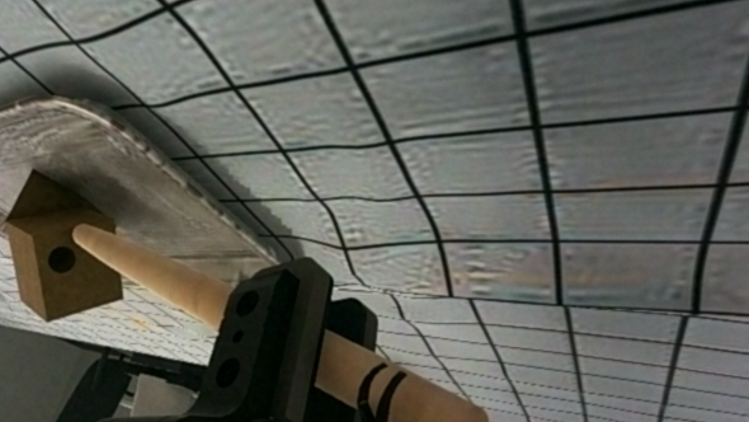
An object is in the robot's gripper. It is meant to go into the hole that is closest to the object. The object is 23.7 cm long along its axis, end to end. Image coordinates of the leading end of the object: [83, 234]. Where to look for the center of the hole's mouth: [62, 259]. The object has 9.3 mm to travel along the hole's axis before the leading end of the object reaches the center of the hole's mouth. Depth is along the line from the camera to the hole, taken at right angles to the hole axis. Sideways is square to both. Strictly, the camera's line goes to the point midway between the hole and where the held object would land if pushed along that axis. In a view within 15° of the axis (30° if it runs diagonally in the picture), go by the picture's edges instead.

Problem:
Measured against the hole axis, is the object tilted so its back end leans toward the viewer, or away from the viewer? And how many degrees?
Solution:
9° toward
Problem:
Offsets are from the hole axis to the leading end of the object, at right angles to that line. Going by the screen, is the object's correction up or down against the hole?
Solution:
The correction is down on the screen.
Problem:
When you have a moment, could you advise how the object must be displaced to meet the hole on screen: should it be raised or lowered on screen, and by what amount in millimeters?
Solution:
Lowered, 17.3 mm
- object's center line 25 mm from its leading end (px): [96, 241]
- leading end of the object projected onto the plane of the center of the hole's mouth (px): [76, 230]
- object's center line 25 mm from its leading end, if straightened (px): [104, 243]
